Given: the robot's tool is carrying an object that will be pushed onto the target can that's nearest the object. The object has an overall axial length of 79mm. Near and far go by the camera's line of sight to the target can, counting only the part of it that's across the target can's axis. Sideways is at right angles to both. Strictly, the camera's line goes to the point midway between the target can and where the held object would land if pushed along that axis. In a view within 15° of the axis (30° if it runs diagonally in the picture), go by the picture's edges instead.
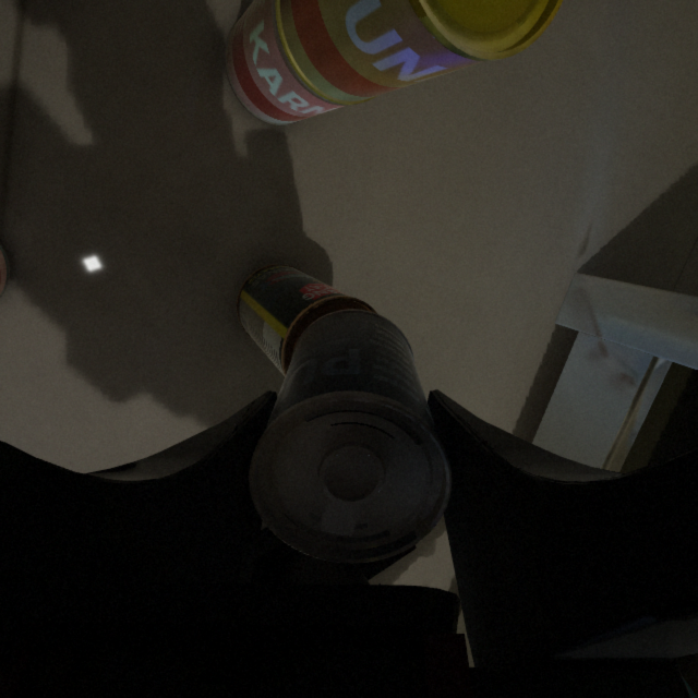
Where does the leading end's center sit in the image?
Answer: (352, 368)

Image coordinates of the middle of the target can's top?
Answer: (337, 352)

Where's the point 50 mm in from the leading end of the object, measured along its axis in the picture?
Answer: (350, 428)

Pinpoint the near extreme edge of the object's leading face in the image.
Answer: (309, 324)

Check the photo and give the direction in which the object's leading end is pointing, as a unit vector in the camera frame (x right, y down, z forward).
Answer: [0.02, -0.35, 0.94]

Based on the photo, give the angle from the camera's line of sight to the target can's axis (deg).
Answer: 33°

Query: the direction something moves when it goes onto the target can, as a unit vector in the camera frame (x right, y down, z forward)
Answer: [-0.45, -0.33, 0.83]

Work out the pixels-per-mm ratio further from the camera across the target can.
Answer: 1.8

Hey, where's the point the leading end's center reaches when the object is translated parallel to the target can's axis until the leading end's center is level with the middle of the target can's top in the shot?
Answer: (338, 357)

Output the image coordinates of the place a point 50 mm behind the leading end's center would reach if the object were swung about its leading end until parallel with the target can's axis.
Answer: (420, 422)

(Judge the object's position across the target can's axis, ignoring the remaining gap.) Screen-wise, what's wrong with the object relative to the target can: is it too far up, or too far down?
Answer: It's too far down on the screen.

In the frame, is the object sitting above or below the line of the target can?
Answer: Below

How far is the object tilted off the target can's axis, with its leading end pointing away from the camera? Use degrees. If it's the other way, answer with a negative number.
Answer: 22

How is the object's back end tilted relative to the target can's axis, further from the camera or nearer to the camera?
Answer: Nearer

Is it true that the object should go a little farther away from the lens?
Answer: No

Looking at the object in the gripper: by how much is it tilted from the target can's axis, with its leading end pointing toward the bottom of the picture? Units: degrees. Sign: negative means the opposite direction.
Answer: -18
